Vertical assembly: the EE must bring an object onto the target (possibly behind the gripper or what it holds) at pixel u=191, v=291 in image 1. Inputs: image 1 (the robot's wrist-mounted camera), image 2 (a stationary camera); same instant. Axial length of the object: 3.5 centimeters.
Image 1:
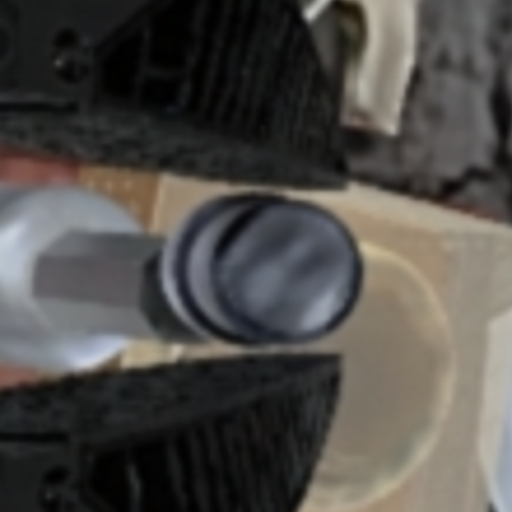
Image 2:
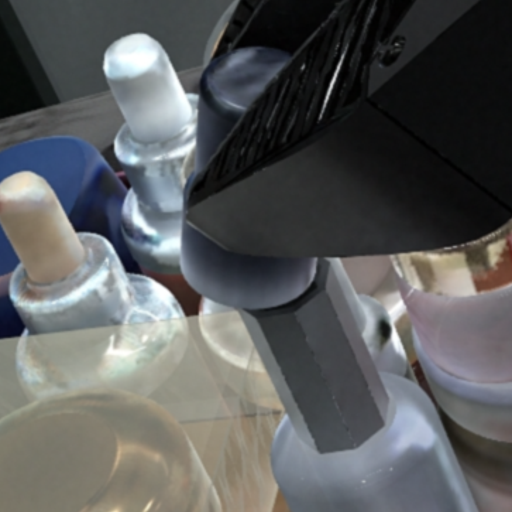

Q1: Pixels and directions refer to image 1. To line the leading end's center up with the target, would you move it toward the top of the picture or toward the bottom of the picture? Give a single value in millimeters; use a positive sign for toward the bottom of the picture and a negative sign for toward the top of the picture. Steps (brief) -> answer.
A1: Leading end at [241, 268], target at [191, 291]
Gap along the axis ≈ 8.2 mm
Pushed straight on, it lands at [209, 265]
Its miss has a component of 27.4 px toward the top of the picture
Scale that way ≈ 6.96 px/mm
Offset = 27.4 / 6.96 = 3.9 mm
So: 3.9
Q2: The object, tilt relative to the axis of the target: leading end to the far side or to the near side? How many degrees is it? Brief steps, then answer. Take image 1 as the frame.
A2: If it were straight, the object would be seen about 33° from end-on
It's seen about 9° from end-on
Its tail end leans 33 - 9 = 24° to the near side, so its leading end points to the far side
So: 24 deg to the far side
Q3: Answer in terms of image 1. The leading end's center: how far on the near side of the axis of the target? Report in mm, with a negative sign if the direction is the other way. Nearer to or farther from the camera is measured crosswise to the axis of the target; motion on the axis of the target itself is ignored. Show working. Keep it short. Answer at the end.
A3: Image 1: leading end at [241, 268], target at [191, 291]
Image 2: leading end at [248, 263], target at [282, 282]
Let g be the gap along the axis, d the offset away from image 1's camera, and s the offset downward in image 1
s ≈ -3.9 mm
In image 1 it looks 6.1 mm out along the axis: 0.51 g + 0.86 d + 0.01 s = 6.1
In image 2 it looks 4.9 mm out along the axis: 0.8 g + 0.22 d + 0.55 s = 4.9
Solving: g = 8.2 mm, d = 2.3 mm
So: -2.3
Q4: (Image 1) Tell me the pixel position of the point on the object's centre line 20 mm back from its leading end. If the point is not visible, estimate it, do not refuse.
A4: [268, 270]
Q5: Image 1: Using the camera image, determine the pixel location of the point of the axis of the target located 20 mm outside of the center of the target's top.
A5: [273, 299]
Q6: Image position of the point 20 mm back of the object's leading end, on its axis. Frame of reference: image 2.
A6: [255, 161]
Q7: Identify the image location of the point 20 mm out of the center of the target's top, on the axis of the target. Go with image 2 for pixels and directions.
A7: [238, 186]
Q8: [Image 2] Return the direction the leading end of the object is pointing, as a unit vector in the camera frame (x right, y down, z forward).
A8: [-0.09, 0.76, 0.64]
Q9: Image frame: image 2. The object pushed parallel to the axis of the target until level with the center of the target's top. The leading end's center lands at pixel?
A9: [265, 302]
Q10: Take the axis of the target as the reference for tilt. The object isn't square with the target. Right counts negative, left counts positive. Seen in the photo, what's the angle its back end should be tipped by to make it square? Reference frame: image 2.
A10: 22°
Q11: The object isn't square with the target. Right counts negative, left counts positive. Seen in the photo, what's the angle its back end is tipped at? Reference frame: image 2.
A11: -22°
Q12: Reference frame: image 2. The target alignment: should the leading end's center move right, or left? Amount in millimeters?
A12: 3.6 mm right
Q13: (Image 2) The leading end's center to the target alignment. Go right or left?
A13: Right
